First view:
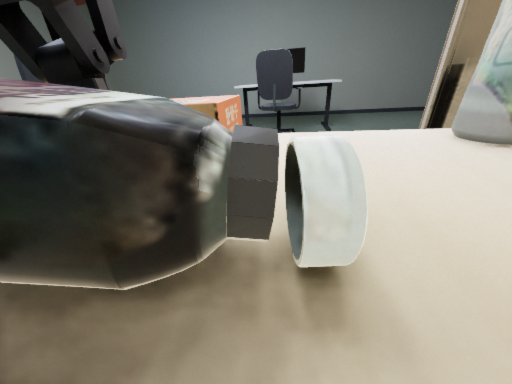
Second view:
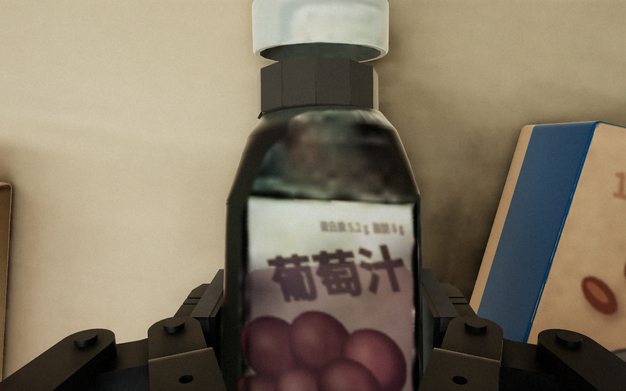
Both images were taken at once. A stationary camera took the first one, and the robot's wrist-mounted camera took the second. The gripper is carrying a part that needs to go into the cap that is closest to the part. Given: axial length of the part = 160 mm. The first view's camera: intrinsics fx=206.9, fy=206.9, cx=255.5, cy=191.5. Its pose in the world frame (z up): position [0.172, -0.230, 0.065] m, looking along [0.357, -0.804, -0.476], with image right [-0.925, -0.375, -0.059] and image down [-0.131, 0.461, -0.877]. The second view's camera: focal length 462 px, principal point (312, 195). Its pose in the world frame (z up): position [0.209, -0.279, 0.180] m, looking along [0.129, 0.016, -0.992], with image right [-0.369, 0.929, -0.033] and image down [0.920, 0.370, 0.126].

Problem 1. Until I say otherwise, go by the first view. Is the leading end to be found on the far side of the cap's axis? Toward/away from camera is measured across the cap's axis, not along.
no
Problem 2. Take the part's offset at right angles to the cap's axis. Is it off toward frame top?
Yes
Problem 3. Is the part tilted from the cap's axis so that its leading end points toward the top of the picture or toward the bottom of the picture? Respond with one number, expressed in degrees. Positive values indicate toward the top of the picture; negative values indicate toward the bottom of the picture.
-7
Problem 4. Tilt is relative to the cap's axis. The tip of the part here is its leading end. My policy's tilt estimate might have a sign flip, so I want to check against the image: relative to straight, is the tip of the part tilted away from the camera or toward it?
The tip is tilted away from the camera.
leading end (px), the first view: (269, 185)
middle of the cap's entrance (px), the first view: (292, 201)
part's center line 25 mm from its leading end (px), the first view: (194, 179)
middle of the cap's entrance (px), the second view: (320, 54)
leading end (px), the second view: (317, 76)
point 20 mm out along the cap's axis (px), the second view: (320, 117)
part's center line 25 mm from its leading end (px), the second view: (318, 156)
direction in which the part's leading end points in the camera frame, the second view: [-0.01, -1.00, 0.03]
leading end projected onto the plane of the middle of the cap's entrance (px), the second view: (317, 51)
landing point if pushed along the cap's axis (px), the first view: (292, 184)
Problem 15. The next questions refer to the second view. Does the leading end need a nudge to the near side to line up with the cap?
no
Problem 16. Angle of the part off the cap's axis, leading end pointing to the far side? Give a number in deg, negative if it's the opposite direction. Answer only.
9
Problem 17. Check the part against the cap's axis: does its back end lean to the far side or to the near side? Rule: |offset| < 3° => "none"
near side
